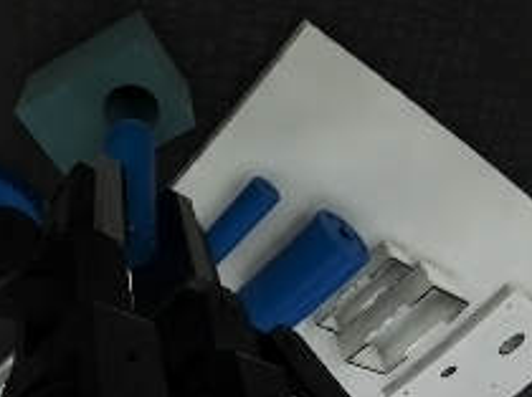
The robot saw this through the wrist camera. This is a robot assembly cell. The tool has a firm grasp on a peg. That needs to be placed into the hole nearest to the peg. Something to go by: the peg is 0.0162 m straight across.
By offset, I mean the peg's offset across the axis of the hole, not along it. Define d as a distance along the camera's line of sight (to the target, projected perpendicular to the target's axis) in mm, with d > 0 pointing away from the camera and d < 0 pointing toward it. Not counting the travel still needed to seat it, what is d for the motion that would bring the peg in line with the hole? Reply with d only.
-4.0

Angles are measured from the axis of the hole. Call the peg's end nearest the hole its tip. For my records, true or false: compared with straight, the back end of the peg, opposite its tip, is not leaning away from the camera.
False

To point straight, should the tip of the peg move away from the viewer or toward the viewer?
away
